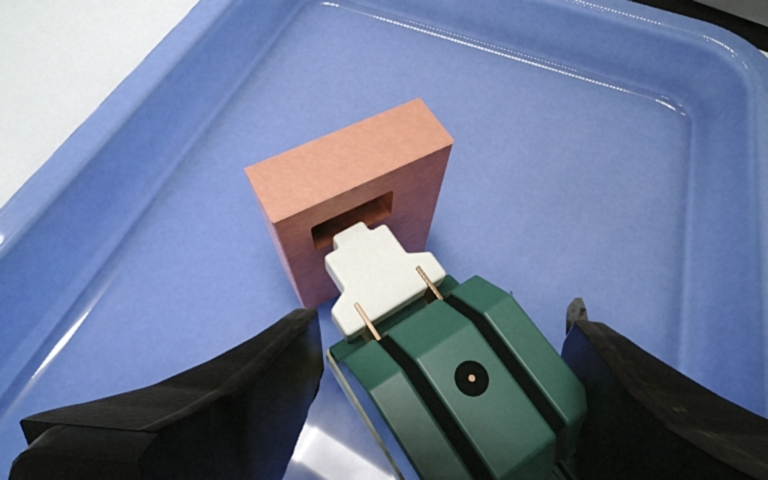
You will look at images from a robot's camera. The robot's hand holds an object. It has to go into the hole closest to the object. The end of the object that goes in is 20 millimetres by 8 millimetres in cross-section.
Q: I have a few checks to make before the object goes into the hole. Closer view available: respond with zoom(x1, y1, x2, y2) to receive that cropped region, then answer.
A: zoom(210, 90, 600, 480)
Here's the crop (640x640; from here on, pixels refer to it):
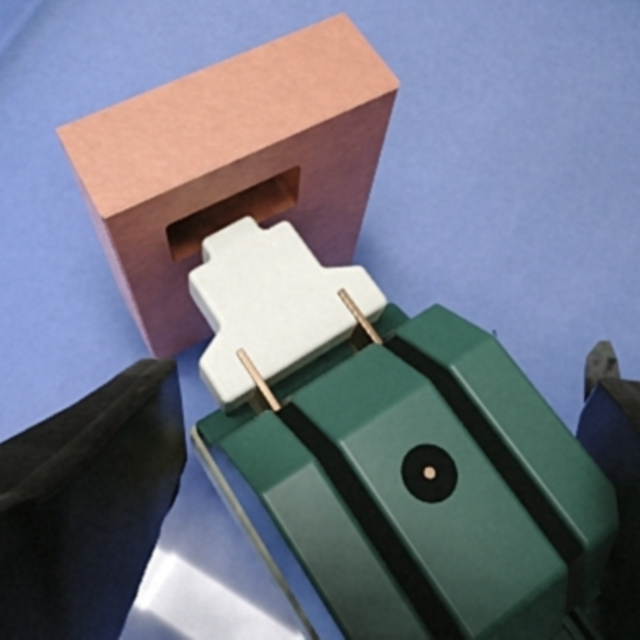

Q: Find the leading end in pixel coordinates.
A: (225, 236)

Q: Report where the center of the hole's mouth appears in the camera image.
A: (235, 214)

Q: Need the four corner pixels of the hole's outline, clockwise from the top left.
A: (164, 226), (301, 163), (297, 204), (173, 263)

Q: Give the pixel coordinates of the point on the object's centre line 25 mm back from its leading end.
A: (305, 353)

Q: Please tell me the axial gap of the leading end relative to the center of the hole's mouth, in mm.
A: 2.5

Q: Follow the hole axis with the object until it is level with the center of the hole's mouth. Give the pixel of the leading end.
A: (218, 225)

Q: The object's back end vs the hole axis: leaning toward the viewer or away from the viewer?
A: Away

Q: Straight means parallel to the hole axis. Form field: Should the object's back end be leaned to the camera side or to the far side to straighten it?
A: The back end should be leaned 3.4° to the camera side.

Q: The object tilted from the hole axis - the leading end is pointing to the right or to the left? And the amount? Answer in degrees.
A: 3.2° left

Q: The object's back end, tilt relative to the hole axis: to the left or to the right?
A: Right

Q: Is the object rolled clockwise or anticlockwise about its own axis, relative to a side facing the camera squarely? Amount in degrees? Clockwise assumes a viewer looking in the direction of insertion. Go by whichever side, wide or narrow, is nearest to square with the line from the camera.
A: 15.7° clockwise

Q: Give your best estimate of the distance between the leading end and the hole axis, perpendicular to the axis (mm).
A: 3.6
